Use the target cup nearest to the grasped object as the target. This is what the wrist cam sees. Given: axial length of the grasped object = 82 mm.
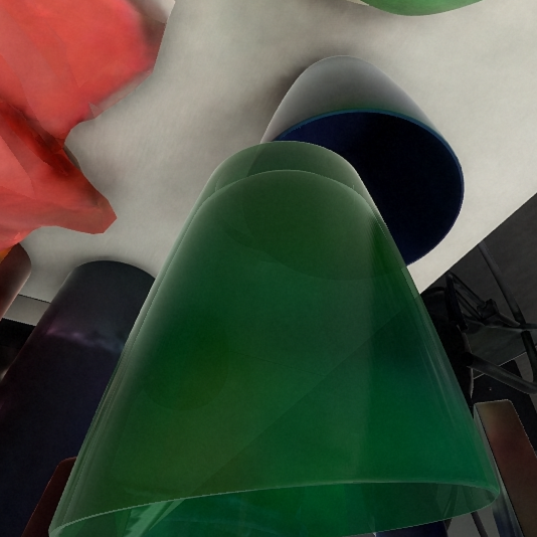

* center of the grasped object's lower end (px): (285, 200)
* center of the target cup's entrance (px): (353, 207)
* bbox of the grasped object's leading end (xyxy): [204, 138, 363, 247]
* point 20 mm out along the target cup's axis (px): (358, 248)
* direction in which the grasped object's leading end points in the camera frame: [-0.08, -0.71, 0.70]
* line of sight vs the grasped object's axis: 47°
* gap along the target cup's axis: 8.0 mm
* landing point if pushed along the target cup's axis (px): (286, 185)
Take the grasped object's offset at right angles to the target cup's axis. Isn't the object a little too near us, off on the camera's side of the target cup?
Yes
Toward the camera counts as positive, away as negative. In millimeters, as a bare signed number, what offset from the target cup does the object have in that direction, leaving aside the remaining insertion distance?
11.1
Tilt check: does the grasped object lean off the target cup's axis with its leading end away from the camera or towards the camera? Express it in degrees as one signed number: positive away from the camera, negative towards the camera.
-7
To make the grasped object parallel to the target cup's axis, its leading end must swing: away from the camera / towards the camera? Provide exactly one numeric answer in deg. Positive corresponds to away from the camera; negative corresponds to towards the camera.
7
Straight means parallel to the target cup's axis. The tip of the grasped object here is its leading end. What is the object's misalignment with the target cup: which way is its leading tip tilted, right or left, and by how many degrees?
Left, 3 degrees
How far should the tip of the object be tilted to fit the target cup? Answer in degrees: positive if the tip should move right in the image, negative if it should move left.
+3°
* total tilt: 8°
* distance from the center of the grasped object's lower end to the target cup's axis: 25.5 mm
